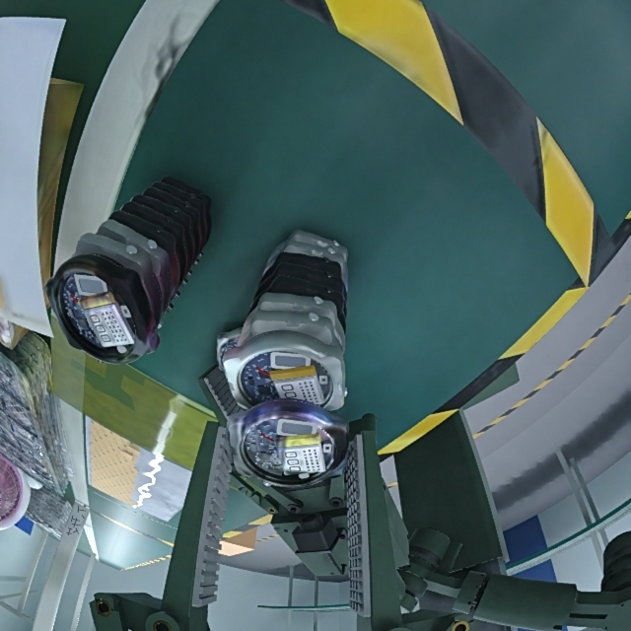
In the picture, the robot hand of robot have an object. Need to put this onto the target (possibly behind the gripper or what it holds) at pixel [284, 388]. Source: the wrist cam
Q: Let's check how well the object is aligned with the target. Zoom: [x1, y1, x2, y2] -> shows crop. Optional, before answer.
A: [190, 290, 390, 490]
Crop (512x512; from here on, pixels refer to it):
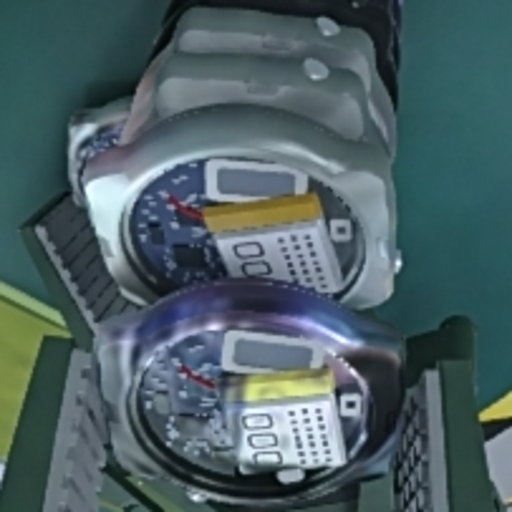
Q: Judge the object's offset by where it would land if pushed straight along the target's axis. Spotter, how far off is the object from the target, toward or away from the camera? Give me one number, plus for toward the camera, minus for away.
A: -19.3 mm
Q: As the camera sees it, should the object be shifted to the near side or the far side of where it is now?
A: the near side
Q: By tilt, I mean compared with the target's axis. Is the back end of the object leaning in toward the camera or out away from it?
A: toward
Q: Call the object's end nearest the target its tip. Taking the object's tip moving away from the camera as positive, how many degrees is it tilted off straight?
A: 14°
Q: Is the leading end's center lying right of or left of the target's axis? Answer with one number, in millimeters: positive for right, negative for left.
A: 4.0
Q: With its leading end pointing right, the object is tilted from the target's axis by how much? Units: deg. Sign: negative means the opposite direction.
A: -1
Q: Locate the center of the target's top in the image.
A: (241, 252)
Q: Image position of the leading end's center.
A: (253, 380)
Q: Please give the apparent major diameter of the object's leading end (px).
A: 267 px
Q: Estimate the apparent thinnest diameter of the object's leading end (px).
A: 192 px
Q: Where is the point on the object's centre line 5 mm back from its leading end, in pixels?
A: (251, 402)
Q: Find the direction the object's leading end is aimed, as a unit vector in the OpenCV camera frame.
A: [-0.02, -0.34, 0.94]
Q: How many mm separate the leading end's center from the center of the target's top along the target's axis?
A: 10.2 mm
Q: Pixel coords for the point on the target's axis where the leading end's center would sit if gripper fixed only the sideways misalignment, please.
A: (235, 304)
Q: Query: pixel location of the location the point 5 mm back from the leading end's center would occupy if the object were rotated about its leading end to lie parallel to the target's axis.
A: (250, 406)
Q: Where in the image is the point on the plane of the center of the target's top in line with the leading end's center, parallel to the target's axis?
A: (258, 331)
